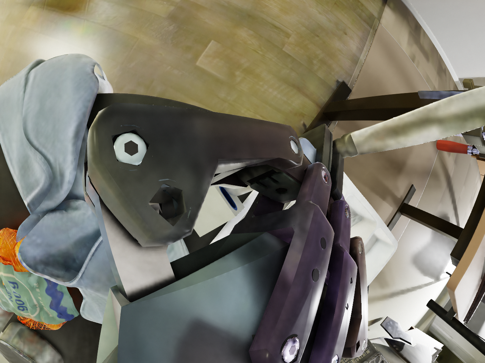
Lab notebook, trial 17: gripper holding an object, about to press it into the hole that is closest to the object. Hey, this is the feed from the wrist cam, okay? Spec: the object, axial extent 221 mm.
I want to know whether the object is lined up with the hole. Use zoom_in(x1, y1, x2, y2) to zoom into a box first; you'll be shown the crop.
zoom_in(180, 130, 280, 230)
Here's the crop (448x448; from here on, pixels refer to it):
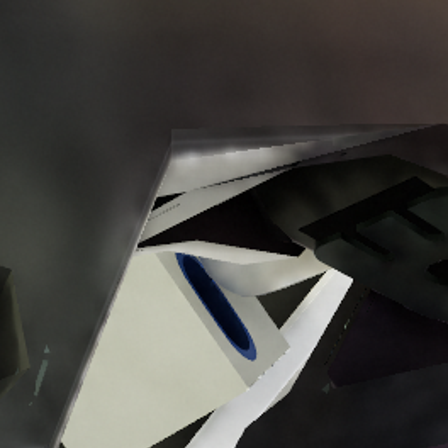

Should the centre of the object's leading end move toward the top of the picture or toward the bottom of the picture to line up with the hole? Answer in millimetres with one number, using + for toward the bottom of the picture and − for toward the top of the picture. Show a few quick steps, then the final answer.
Leading end at [201, 256], hole at [216, 303]
Gap along the axis ≈ 2.5 mm
Pushed straight in, it lands at [193, 262]
Its miss has a component of 46.6 px toward the top of the picture
Scale that way ≈ 5.06 px/mm
Offset = 46.6 / 5.06 = 9.2 mm
Answer: 9.2

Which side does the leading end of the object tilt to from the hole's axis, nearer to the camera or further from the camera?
Further

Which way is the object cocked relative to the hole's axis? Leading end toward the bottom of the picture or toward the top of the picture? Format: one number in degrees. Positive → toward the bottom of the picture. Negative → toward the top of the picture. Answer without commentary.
-11
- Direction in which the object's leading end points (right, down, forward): [-0.62, 0.20, 0.76]
